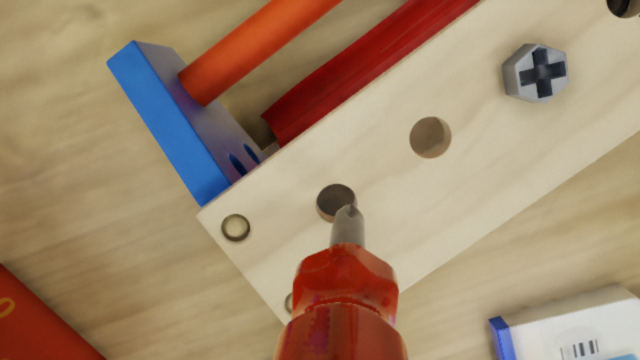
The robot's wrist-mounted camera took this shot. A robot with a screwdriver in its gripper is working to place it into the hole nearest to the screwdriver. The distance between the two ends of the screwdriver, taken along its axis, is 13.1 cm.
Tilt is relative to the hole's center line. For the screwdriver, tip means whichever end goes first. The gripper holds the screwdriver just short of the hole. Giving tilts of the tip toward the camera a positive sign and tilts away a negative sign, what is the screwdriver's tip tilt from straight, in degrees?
+3°
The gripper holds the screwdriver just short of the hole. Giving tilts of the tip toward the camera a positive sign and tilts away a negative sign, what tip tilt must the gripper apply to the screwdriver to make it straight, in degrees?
-3°
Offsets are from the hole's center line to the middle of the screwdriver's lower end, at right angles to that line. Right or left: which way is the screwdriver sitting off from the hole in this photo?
right
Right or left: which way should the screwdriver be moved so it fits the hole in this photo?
left
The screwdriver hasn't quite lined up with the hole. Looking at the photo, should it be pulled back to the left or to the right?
It should be pulled back to the left.
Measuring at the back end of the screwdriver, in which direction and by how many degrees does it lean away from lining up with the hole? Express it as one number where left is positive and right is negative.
+7°
